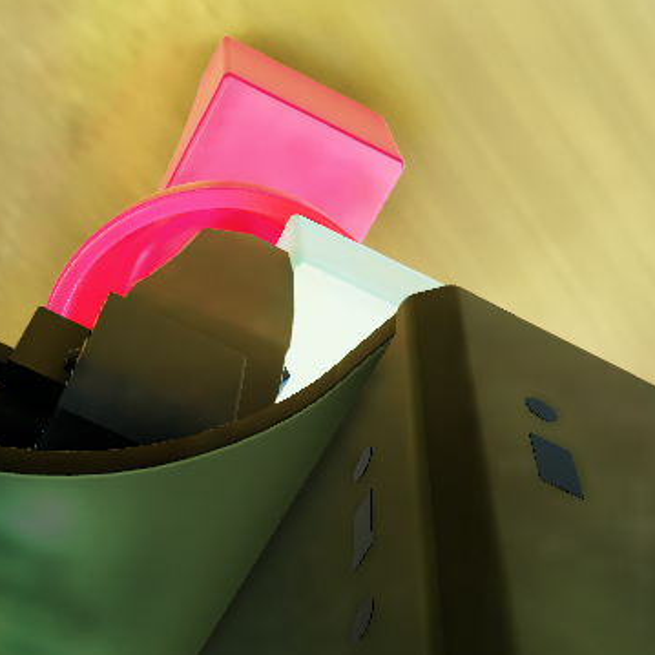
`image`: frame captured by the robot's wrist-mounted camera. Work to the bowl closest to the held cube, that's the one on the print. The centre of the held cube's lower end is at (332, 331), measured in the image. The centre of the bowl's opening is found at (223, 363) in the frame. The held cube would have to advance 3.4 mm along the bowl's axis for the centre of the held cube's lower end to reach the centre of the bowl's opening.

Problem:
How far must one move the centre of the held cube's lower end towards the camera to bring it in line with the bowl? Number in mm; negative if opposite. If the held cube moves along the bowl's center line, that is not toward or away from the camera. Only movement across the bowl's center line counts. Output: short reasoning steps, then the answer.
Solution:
Leading end at (332, 331), bowl at (223, 363)
Gap along the axis ≈ 3.4 mm
Pushed straight in, it lands at (330, 320)
Its miss has a component of 30.7 px nearer to the camera
Scale that way ≈ 7.0 px/mm
Offset = 30.7 / 7.0 = 4.4 mm
So: -4.4
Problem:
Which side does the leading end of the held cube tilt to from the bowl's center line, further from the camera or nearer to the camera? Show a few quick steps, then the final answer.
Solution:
Leading end at (332, 331)
10 mm back along its center line: (337, 357)
If it were straight, that would be at (340, 366)
The difference has a component of 9.1 px nearer to the camera
At about 7.53 px/mm, that's 9.1 / 7.53 = 1.2 mm
Its back end leans asin(1.2 / 10) = 7° that way, so its leading end points further from the camera
So: further
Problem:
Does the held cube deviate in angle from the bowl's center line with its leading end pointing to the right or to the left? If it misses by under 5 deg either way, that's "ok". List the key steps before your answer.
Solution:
Leading end at (332, 331)
10 mm back along its center line: (337, 357)
If it were straight, that would be at (340, 366)
The difference has a component of 1.8 px to the left
At about 8.4 px/mm, that's 1.8 / 8.4 = 0.2 mm
Its back end leans asin(0.2 / 10) = 1° that way, so its leading end points to the right
So: ok
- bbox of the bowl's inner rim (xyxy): [58, 209, 385, 502]
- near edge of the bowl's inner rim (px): (203, 209)
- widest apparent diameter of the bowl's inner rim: 327 px
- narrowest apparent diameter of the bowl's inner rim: 292 px
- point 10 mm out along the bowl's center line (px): (223, 399)
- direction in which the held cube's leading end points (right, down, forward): [-0.06, -0.28, 0.96]
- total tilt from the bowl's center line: 7 deg
